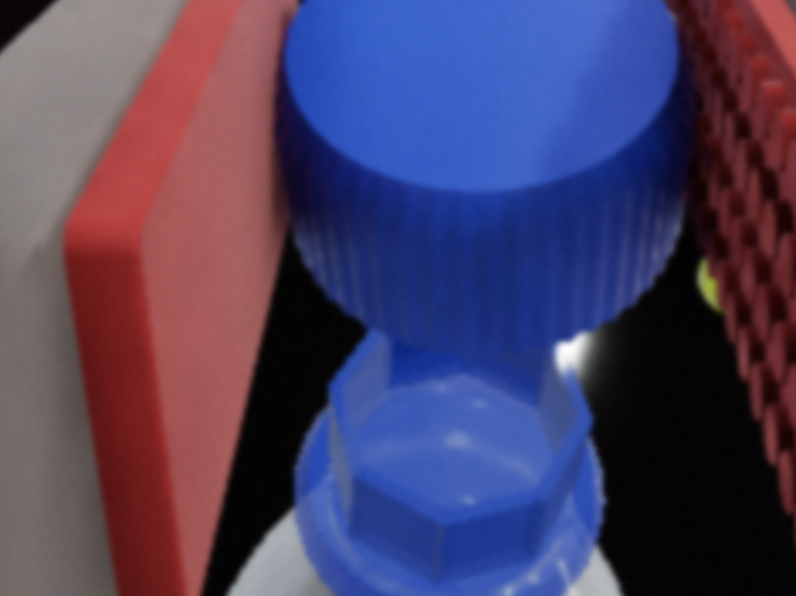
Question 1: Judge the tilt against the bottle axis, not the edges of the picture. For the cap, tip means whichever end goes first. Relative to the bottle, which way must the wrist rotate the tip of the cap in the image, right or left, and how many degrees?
Left, 5.9 degrees
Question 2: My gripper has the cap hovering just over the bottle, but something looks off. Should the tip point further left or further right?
Further left.
